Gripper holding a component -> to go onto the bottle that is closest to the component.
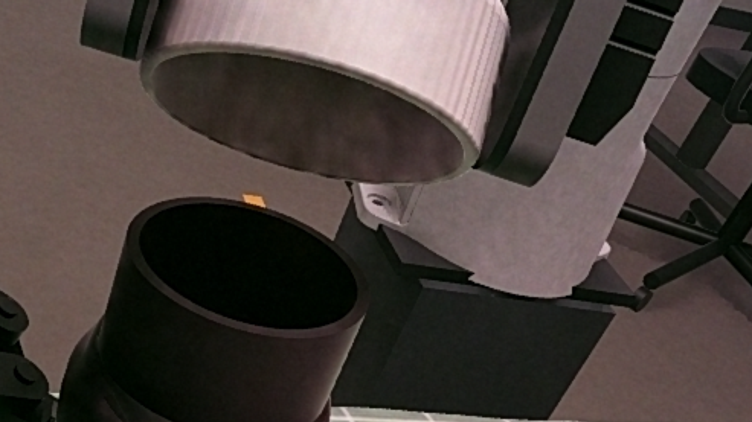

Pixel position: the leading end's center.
(302, 125)

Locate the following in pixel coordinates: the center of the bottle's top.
(249, 260)

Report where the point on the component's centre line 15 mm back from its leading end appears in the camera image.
(338, 4)

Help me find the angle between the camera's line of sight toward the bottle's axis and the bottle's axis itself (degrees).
62°

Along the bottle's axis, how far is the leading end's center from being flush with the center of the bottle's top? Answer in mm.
22.3 mm

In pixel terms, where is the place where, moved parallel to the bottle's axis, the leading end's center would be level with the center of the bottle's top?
(247, 279)

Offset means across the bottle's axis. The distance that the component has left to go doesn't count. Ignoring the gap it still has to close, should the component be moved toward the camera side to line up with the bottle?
No

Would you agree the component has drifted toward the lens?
Yes

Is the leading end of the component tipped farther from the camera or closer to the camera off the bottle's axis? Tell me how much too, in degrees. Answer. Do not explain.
Closer, 38°

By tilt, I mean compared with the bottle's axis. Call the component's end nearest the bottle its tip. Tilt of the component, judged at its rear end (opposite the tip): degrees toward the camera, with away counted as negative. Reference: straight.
-38°
